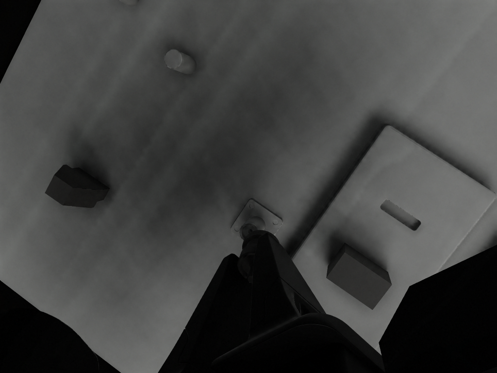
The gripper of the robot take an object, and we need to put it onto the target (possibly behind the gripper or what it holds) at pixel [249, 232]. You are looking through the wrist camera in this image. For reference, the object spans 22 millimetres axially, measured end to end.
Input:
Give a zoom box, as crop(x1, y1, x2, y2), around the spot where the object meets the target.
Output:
crop(210, 220, 320, 330)
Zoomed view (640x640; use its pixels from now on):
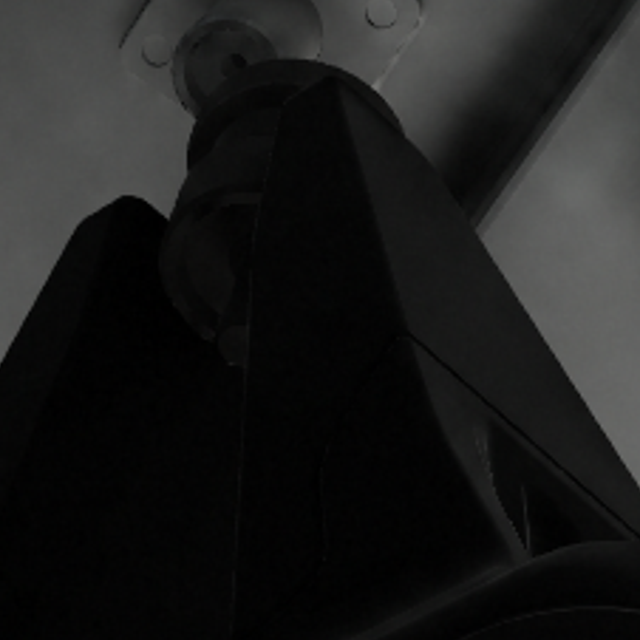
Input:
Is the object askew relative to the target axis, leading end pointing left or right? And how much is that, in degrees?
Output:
left, 0.3°
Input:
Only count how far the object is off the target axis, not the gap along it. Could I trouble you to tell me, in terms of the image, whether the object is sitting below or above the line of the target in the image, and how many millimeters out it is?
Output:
Below, 3.7 mm
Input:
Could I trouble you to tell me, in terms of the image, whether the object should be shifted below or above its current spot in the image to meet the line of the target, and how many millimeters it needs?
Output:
Above, 3.7 mm
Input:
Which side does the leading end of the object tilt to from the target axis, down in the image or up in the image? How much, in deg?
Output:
up, 18.8°
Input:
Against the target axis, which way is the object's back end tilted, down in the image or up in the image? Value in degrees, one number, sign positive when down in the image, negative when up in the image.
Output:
18.8
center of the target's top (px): x=227, y=74
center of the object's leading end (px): x=301, y=148
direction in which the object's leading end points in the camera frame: [0.19, -0.43, 0.88]
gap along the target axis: 5.4 mm
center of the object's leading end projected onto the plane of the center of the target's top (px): x=315, y=130
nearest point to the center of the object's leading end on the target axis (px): x=211, y=90
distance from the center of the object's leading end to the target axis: 7.2 mm
